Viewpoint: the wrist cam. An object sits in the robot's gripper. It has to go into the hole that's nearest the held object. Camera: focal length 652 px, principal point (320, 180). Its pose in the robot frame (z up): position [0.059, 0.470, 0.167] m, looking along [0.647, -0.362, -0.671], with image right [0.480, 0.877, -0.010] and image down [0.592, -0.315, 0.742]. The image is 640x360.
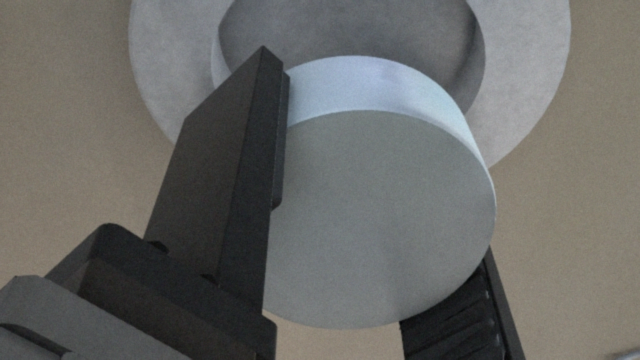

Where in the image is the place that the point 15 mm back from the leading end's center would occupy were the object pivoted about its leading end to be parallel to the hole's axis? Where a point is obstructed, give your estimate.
(346, 214)
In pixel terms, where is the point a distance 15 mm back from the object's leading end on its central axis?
(351, 205)
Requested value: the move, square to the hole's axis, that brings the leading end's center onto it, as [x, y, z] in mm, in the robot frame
[-19.6, 10.6, 0.0]
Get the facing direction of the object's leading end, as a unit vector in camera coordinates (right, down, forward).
[-0.05, -0.58, 0.81]
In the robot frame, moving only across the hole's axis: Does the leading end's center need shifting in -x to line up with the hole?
yes
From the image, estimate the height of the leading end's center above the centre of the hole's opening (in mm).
13.5
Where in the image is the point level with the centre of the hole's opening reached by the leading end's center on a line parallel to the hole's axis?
(345, 137)
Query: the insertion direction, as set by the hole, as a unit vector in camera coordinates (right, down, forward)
[0.01, -0.74, 0.67]
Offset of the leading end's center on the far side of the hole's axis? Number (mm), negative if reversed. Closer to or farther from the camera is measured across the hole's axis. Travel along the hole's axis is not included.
+22.2
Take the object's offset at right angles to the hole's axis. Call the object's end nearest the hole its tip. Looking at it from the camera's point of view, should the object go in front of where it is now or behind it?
front
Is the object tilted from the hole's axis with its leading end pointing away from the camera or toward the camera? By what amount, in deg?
12.4 deg away
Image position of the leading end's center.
(345, 172)
